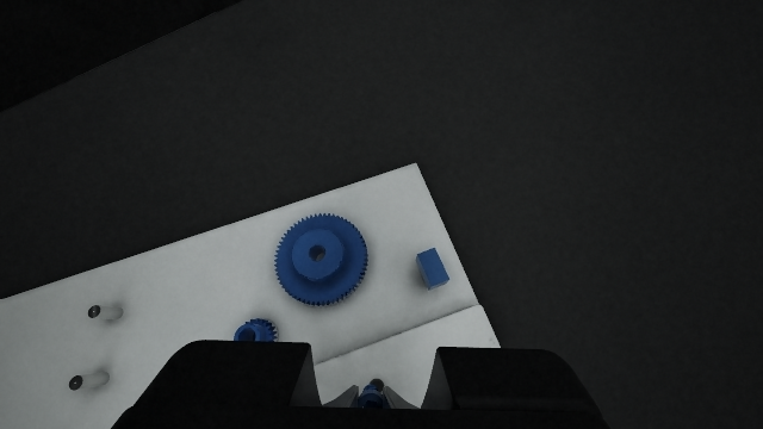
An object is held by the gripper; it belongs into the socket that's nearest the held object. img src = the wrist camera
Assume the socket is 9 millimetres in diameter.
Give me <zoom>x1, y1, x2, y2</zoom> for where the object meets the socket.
<zoom>300, 309, 420, 429</zoom>
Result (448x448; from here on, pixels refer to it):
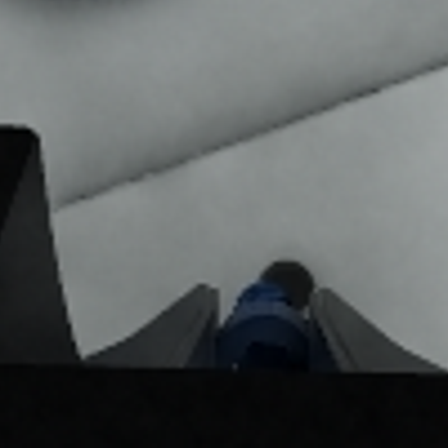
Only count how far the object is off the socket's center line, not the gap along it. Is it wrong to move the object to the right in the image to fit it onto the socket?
No
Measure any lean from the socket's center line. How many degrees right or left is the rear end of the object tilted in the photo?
4° right.
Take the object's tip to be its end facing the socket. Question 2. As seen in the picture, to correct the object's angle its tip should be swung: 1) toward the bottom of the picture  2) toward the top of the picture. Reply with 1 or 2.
1
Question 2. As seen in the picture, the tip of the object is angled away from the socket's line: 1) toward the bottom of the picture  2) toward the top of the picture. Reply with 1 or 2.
2
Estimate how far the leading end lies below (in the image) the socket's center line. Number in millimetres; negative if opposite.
+0.2
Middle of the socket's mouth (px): (286, 293)
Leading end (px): (263, 313)
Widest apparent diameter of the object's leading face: 65 px
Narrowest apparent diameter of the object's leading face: 59 px
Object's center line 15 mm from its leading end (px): (261, 341)
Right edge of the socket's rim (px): (315, 293)
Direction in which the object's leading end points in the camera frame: [-0.02, 0.29, 0.96]
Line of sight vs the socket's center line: 8°
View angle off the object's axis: 12°
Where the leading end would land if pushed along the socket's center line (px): (272, 294)
